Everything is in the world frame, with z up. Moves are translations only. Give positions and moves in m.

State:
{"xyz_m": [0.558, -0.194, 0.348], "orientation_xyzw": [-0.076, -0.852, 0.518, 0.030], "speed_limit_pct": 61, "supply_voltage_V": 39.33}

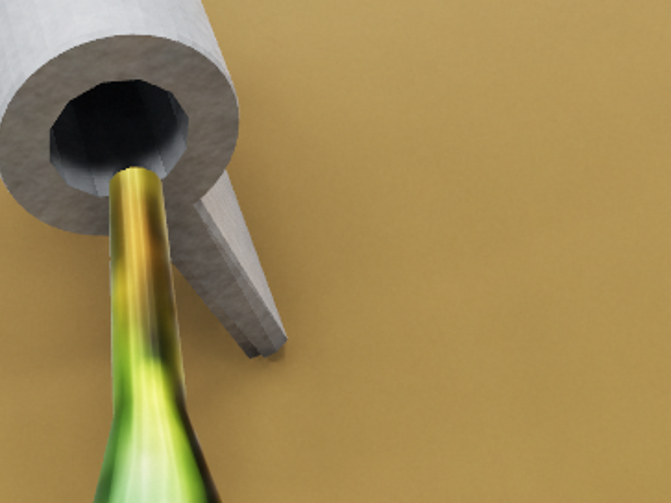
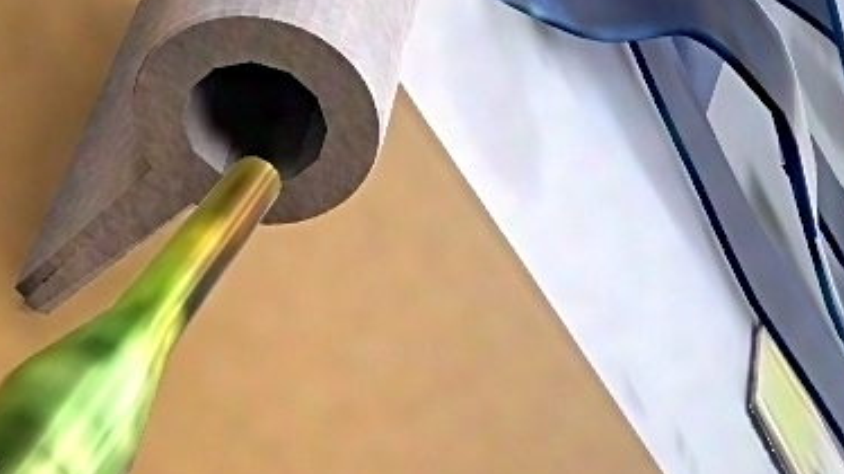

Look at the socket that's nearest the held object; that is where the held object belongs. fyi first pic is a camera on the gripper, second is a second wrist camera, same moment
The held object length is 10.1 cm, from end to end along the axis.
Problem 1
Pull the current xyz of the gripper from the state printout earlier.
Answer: [0.558, -0.194, 0.348]
